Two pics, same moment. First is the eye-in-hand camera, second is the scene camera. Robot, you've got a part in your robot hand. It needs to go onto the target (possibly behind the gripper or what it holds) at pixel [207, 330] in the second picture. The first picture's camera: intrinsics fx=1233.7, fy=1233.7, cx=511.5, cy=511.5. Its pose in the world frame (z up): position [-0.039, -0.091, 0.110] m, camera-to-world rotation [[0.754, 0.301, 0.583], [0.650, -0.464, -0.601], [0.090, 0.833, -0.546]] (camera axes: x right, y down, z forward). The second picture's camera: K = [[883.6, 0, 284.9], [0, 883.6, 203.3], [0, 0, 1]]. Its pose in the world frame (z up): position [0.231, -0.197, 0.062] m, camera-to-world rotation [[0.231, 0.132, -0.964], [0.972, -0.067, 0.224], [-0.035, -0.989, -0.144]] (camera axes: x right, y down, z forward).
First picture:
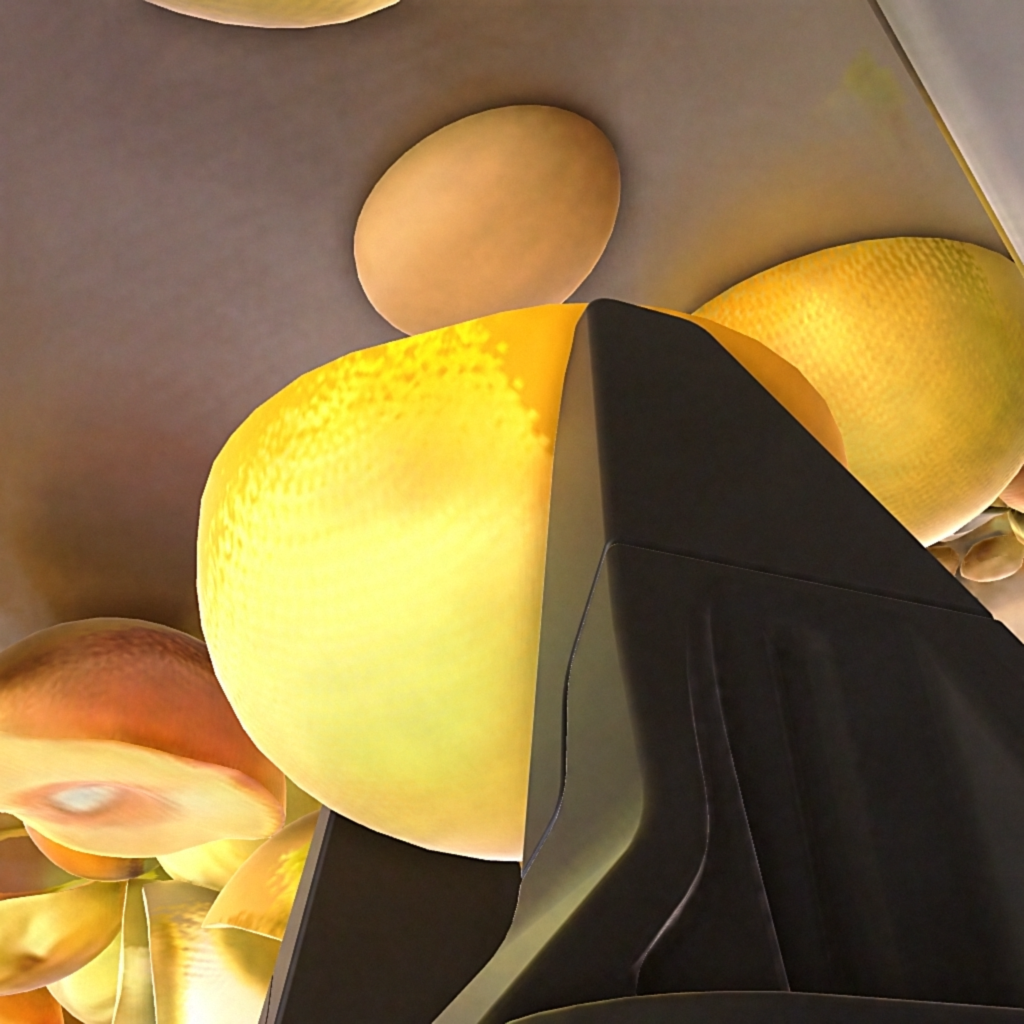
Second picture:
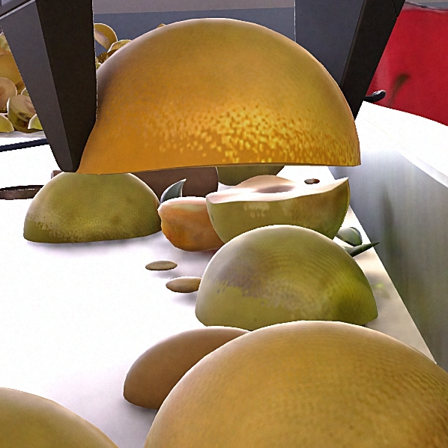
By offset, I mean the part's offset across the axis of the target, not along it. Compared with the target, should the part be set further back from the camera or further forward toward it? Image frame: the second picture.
Further forward
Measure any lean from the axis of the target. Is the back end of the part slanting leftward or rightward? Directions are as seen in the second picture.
It slants rightward.
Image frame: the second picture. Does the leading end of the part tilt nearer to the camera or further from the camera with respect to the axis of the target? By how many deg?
4° nearer
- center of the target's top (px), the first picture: (494, 297)
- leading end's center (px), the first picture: (526, 527)
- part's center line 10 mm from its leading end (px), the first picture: (534, 609)
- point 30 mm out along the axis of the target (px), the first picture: (516, 500)
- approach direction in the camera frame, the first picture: [-0.09, -0.83, 0.55]
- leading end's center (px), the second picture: (214, 169)
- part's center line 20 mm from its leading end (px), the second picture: (213, 79)
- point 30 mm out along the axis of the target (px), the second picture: (201, 199)
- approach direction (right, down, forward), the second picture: [0.03, 0.99, 0.14]
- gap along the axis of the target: 3.62 cm
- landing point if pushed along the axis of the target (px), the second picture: (221, 326)
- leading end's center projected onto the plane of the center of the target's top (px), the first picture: (496, 271)
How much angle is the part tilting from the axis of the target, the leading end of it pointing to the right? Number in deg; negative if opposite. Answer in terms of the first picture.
+1
